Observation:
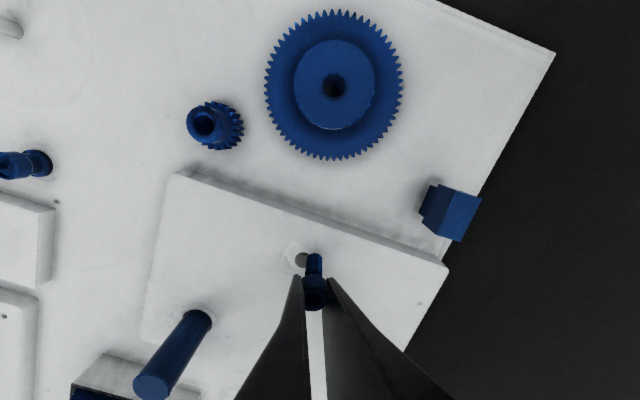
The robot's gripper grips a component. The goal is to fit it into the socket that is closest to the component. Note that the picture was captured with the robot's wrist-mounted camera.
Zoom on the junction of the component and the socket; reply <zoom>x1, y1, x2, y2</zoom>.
<zoom>270, 220, 370, 320</zoom>
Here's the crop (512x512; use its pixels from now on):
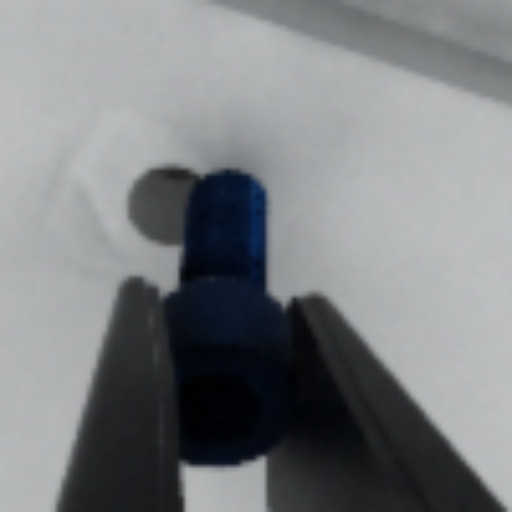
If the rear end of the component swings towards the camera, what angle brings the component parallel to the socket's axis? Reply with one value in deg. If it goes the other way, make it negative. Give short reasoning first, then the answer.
If it were straight, the component would be seen about 29° from end-on
It's seen about 34° from end-on
Its rear end leans 34 - 29 = 5° further from the camera, so its leading end points nearer to the camera
So: 5
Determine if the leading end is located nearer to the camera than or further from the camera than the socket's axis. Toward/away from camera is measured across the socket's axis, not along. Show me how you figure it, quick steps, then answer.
Leading end at (228,200), socket at (170,206)
Gap along the axis ≈ 1.7 mm
Pushed straight in, it lands at (228,192)
Its miss has a component of 21.0 px nearer to the camera
Scale that way ≈ 8.8 px/mm
Offset = 21.0 / 8.8 = 2.4 mm
So: Nearer
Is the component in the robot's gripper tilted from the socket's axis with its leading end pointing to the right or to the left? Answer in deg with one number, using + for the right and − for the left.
-1
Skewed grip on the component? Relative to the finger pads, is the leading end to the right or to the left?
Right
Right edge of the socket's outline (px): (213,211)
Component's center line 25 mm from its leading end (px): (217,377)
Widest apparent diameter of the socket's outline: 87 px
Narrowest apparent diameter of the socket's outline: 77 px
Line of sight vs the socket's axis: 30°
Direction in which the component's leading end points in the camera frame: [0.01, -0.33, 0.94]
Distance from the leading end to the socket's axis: 6.2 mm
